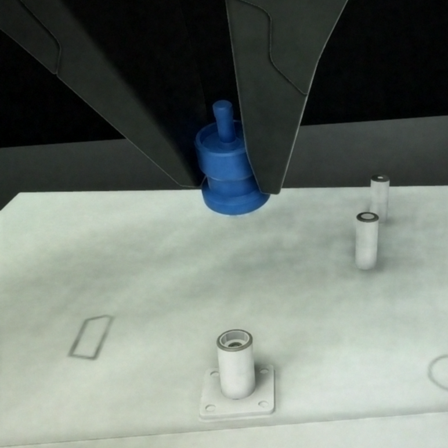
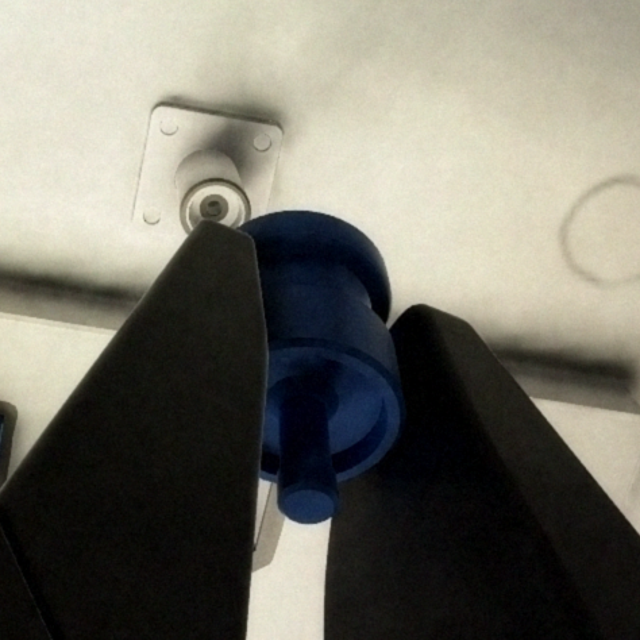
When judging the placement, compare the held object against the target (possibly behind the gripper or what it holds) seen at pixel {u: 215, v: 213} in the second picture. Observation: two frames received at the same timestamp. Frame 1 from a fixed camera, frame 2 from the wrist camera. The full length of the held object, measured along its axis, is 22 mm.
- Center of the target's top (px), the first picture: (234, 338)
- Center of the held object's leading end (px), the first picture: (237, 195)
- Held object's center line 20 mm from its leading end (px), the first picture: (223, 114)
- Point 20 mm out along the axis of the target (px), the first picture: (228, 265)
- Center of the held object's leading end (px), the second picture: (294, 284)
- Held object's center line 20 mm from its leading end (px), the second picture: (306, 477)
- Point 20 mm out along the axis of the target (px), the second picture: (231, 276)
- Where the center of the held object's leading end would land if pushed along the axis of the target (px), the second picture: (247, 173)
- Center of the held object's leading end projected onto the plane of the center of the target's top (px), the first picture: (246, 325)
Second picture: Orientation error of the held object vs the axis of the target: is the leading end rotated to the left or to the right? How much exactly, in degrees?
Right, 10.5°
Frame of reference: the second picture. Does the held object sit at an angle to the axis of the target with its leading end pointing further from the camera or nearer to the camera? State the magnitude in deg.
Nearer, 12.1°
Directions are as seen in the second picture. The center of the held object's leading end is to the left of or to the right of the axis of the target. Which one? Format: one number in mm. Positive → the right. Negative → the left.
+4.9
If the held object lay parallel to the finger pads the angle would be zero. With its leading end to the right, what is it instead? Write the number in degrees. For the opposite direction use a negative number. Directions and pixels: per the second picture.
+0.8
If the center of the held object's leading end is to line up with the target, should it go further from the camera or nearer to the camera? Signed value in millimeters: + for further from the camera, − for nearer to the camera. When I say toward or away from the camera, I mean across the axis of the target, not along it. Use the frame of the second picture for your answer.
+3.5
